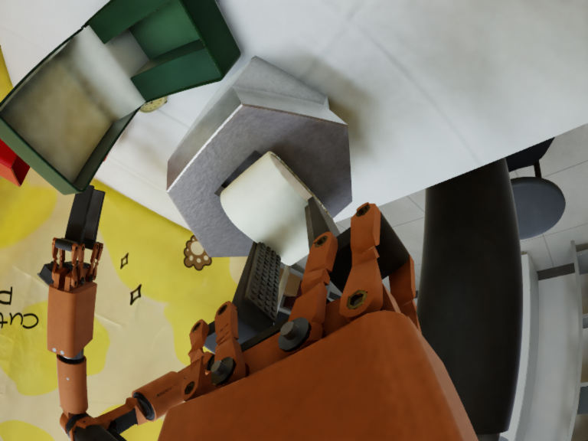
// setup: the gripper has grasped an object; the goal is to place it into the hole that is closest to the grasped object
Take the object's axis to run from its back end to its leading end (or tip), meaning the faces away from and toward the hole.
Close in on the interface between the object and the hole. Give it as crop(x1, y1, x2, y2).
crop(160, 70, 370, 280)
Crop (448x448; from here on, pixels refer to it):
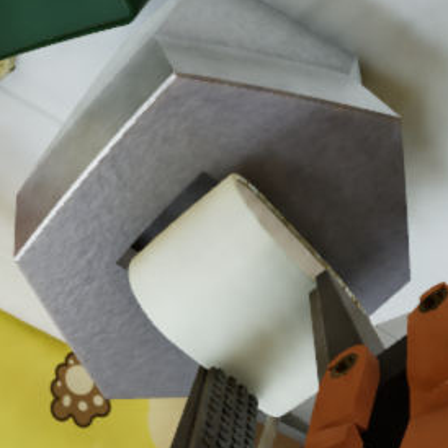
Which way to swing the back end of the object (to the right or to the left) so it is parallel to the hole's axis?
right
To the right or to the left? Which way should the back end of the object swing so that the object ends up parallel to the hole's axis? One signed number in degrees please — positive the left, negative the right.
-5
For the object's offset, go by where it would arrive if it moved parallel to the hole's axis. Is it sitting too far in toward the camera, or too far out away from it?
Too far in toward the camera
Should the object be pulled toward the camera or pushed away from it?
pushed
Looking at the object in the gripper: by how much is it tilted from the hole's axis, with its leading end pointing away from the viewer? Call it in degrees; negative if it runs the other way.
10
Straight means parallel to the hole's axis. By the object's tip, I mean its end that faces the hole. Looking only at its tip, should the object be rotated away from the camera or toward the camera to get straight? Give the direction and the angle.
Toward the camera, 10°
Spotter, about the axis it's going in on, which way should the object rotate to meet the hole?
Counterclockwise
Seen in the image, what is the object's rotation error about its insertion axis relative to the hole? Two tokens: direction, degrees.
clockwise 5
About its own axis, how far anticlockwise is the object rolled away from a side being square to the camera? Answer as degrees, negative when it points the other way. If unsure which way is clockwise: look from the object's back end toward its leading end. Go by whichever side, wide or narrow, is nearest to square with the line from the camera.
26
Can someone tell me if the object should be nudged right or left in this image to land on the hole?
It should be nudged left.
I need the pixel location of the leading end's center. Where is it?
[251, 270]
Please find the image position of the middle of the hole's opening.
[237, 270]
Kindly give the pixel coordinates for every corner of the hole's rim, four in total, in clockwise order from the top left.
[203, 168], [343, 278], [264, 348], [114, 263]
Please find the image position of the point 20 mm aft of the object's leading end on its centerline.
[261, 303]
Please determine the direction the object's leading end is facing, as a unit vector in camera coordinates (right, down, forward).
[-0.20, -0.58, 0.79]
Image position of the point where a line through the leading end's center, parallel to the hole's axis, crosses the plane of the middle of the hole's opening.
[247, 261]
